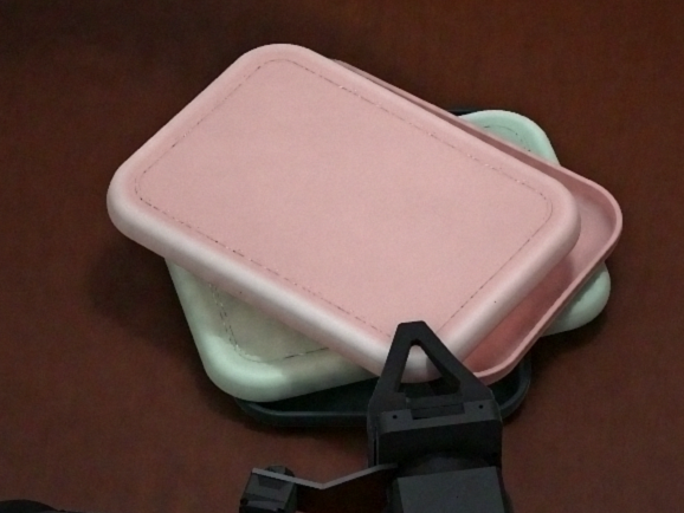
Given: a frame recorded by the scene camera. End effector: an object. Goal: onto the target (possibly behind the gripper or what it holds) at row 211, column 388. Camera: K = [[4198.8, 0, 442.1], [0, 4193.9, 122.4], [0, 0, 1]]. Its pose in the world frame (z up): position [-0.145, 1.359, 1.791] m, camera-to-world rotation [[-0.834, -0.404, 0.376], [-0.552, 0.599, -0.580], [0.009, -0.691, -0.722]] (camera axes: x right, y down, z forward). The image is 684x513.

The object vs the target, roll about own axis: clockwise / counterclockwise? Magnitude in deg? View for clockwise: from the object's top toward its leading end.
clockwise, 2.9 degrees

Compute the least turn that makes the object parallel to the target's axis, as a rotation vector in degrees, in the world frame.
[0, 0, 0]

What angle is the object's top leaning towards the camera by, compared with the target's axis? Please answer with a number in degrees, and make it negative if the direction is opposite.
0.0

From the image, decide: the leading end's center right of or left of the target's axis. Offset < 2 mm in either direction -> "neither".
left

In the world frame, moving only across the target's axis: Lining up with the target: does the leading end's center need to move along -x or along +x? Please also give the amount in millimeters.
-x, 10 mm

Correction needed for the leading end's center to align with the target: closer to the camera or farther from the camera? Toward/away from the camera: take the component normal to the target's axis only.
farther

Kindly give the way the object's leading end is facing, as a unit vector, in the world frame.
[-0.01, -0.01, -1.00]
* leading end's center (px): [343, 214]
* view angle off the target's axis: 42.5 degrees
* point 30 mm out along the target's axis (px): [388, 175]
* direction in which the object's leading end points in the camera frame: [0.00, 0.69, 0.72]

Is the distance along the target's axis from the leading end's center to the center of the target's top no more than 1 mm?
no
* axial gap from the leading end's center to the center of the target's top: 18 mm
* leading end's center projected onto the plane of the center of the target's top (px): [343, 236]
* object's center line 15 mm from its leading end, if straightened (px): [343, 196]
